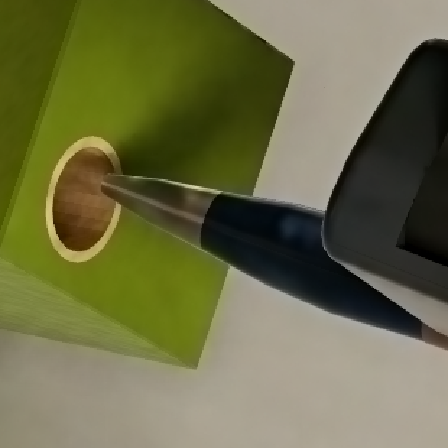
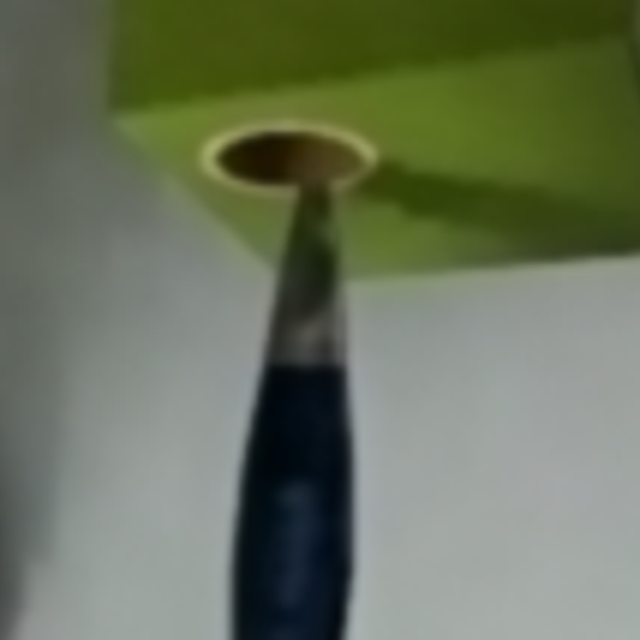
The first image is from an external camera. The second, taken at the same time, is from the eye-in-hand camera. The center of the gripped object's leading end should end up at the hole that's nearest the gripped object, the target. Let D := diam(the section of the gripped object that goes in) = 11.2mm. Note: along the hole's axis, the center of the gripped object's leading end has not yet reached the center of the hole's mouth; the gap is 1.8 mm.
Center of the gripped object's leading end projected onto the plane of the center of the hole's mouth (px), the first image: [93, 181]
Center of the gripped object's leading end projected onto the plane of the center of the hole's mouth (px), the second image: [317, 159]
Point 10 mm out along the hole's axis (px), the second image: [281, 279]
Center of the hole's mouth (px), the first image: [85, 199]
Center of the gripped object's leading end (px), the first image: [105, 183]
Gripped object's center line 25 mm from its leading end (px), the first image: [289, 247]
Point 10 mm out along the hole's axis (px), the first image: [151, 211]
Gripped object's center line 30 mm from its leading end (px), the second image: [293, 535]
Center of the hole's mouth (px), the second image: [288, 160]
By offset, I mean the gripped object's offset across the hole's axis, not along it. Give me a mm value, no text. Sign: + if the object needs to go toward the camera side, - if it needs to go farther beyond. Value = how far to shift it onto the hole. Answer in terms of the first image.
1.0
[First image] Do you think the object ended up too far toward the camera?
No
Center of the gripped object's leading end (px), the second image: [316, 181]
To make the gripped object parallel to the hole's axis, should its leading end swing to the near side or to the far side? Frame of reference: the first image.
Far side
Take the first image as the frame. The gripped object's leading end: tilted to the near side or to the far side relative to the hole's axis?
Near side
